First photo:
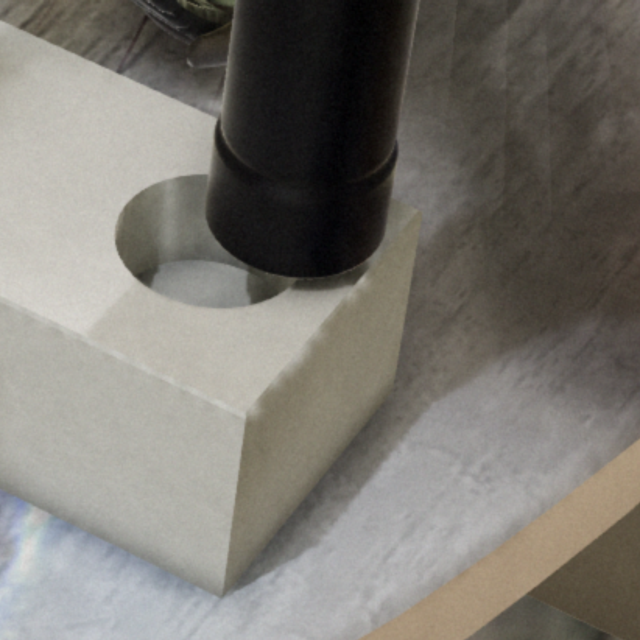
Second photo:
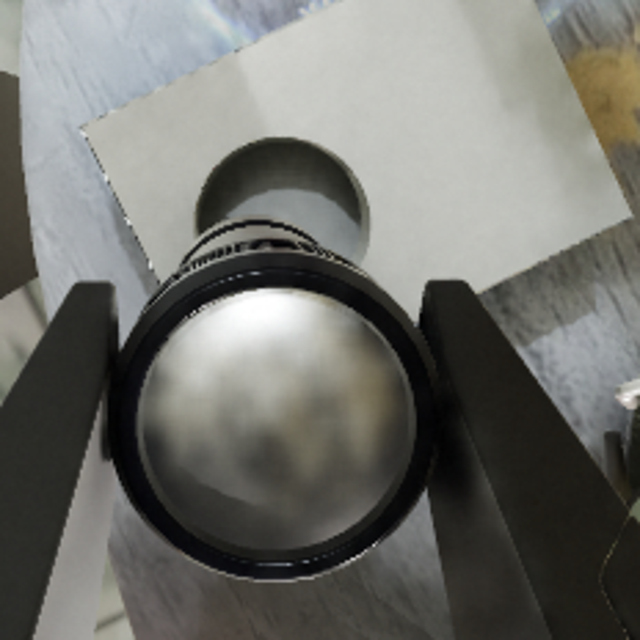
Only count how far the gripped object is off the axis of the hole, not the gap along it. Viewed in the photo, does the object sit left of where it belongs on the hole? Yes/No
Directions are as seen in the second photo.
Yes
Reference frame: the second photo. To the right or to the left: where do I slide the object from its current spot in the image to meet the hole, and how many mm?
To the right, 4.5 mm
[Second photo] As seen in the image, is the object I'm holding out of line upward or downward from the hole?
downward
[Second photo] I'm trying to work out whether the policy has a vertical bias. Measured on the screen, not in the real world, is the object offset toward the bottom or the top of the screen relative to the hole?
Bottom
